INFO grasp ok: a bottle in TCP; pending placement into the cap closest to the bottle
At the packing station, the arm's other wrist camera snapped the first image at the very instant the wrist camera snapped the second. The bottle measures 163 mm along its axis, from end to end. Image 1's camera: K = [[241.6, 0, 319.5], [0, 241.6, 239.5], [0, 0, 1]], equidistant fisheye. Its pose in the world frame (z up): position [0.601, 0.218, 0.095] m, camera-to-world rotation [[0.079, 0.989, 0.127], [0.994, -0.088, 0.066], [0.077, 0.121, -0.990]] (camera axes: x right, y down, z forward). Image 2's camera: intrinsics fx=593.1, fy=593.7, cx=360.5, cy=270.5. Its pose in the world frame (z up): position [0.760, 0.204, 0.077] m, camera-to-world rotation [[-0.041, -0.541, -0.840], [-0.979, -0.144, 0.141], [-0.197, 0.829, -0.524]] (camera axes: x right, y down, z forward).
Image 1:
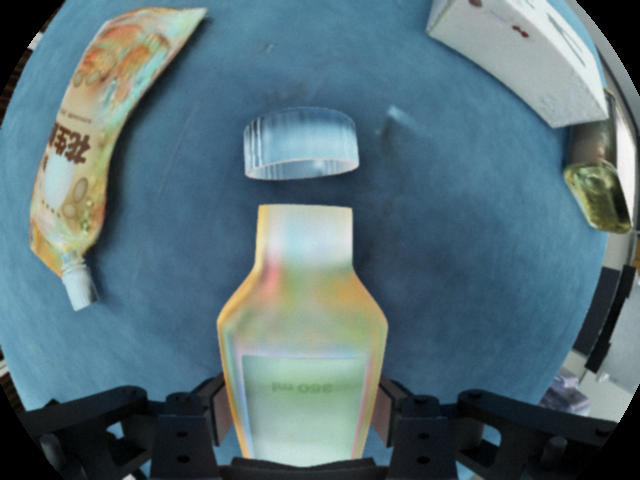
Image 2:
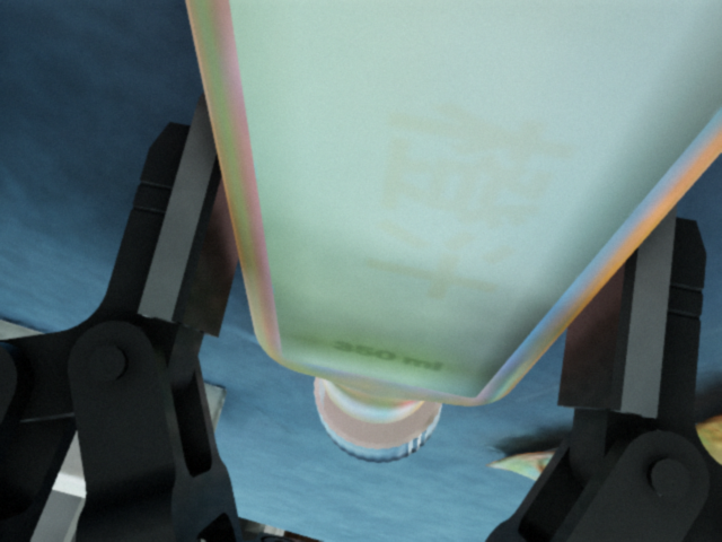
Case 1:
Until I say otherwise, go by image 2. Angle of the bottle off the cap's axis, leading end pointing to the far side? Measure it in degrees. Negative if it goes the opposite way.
3
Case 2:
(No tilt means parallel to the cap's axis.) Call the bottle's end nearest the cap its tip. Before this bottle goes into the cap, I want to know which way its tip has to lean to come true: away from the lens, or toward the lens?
Toward the lens
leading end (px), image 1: [305, 207]
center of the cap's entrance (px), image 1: [302, 170]
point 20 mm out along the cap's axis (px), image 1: [306, 226]
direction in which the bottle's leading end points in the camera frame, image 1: [0.04, -1.00, -0.09]
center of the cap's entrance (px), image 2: [378, 384]
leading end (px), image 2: [377, 367]
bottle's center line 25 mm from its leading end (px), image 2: [386, 332]
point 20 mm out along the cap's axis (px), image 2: [377, 357]
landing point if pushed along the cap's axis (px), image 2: [378, 384]
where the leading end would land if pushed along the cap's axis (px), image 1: [302, 170]
